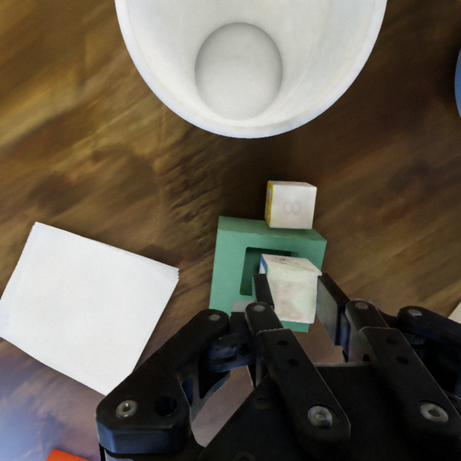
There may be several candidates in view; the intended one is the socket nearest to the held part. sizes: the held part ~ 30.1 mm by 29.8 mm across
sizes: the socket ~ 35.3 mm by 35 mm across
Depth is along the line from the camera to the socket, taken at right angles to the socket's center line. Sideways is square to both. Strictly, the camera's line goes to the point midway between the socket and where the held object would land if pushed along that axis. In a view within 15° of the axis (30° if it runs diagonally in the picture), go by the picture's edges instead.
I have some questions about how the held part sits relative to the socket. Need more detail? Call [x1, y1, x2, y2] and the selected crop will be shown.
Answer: [210, 190, 350, 330]
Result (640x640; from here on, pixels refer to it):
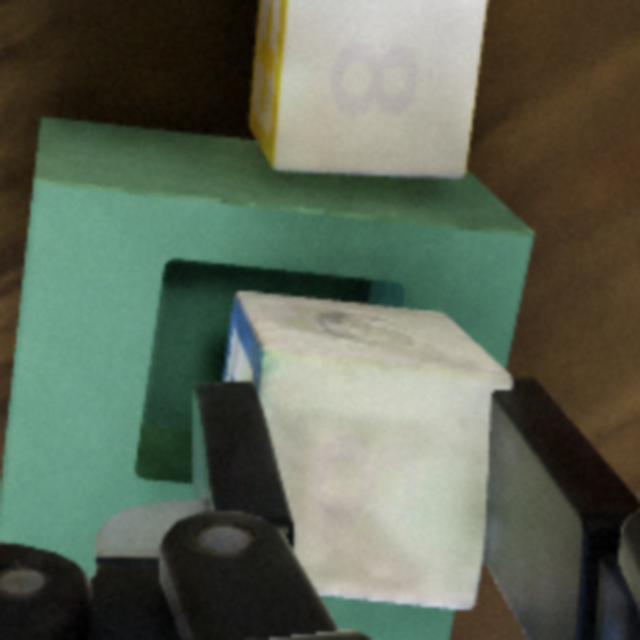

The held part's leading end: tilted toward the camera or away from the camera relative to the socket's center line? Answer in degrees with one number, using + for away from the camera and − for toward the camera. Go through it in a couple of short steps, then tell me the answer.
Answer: Leading end at (325, 402)
30 mm back along its center line: (367, 480)
If it were straight, that would be at (369, 508)
The difference has a component of 25.7 px toward the camera
At about 7.53 px/mm, that's 25.7 / 7.53 = 3.4 mm
Its back end leans asin(3.4 / 30) = 7° that way, so its leading end points away from the camera
Final answer: 7

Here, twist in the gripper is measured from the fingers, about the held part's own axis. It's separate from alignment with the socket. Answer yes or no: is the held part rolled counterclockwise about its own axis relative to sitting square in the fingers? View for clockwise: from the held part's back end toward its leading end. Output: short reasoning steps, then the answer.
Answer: Across its leading end, its midline runs from (219, 391) to (431, 414)
Square in the fingers, that would run from (218, 404) to (432, 400)
So it's rolled about 7° clockwise
Final answer: No
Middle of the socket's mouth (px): (267, 382)
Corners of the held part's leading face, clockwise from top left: (232, 288), (447, 311), (416, 514), (206, 491)
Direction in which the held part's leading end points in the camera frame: [0.00, -0.15, 0.99]
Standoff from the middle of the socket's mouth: 9.4 mm
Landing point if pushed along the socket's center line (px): (314, 375)
